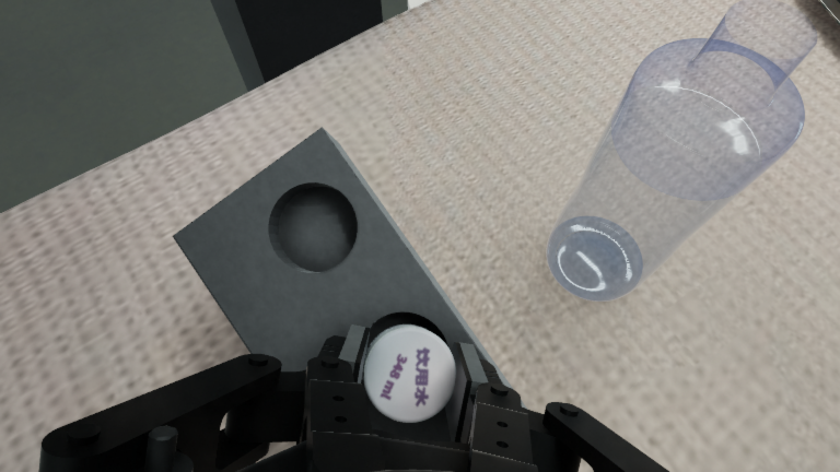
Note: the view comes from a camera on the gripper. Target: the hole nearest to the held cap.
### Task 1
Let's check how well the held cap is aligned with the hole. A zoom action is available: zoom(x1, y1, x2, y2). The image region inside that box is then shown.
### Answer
zoom(300, 260, 490, 450)
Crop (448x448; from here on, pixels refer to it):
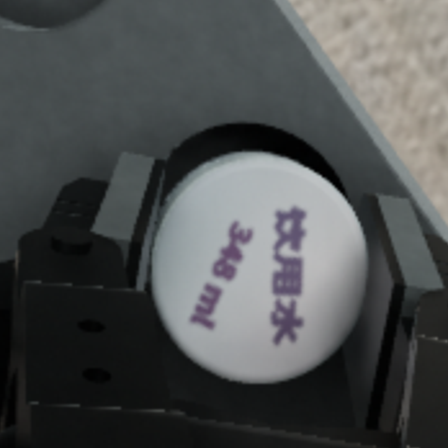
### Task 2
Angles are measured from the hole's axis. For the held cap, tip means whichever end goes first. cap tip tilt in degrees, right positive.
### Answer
-8
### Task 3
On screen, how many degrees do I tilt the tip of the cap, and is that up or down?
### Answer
8°, up
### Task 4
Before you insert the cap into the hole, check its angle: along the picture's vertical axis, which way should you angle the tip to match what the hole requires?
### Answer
Up
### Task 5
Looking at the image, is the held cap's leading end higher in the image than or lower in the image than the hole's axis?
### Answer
Lower
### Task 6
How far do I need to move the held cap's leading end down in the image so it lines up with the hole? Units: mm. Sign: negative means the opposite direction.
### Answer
-2.1
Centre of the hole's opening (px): (244, 232)
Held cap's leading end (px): (251, 255)
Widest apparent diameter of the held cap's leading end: 212 px
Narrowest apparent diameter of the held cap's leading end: 205 px
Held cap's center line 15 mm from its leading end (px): (256, 262)
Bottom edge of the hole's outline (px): (244, 344)
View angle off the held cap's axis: 5°
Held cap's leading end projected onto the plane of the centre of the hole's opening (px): (255, 246)
